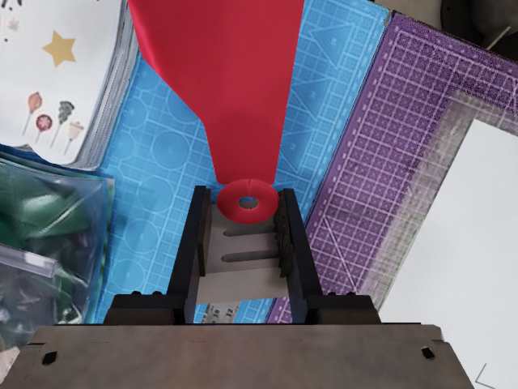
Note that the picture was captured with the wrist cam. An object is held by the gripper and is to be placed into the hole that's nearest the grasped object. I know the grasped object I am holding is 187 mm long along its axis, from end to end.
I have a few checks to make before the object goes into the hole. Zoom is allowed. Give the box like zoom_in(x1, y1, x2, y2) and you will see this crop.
zoom_in(130, 0, 420, 290)
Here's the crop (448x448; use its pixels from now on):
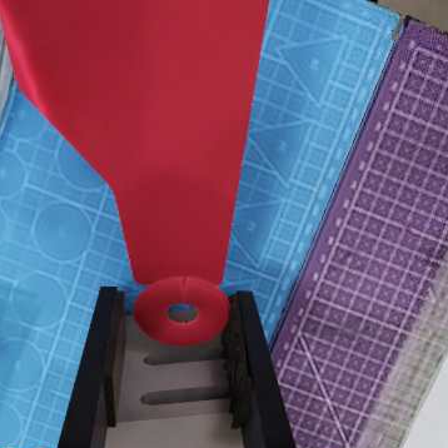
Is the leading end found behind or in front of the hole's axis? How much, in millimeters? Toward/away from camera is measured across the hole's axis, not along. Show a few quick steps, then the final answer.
Leading end at [187, 345], hole at [189, 356]
Gap along the axis ≈ 6.5 mm
Pushed straight in, it lands at [188, 356]
Its miss has a component of 0.1 px toward the viewer
Scale that way ≈ 1.56 px/mm
Offset = 0.1 / 1.56 = 0.1 mm
Final answer: 0.1 mm in front
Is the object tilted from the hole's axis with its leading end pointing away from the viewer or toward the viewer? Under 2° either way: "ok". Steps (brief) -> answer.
If it were straight, the object would be seen about 49° from end-on
It's seen about 44° from end-on
Its tail end leans 49 - 44 = 5° toward the viewer, so its leading end points away from the viewer
Final answer: away
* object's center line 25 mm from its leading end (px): [181, 301]
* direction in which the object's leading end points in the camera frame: [0.08, 0.76, 0.65]
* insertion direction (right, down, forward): [0.09, 0.81, 0.58]
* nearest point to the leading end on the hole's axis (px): [187, 345]
